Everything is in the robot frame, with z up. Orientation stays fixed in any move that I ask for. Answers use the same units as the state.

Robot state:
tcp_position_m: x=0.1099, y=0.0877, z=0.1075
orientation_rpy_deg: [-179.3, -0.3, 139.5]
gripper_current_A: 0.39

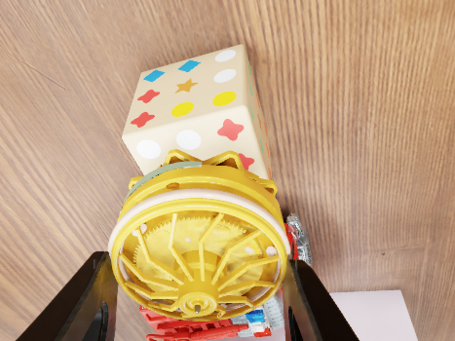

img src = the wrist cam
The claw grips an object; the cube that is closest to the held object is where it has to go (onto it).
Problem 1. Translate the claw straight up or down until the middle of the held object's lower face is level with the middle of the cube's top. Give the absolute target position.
x=0.1099, y=0.0877, z=0.0721
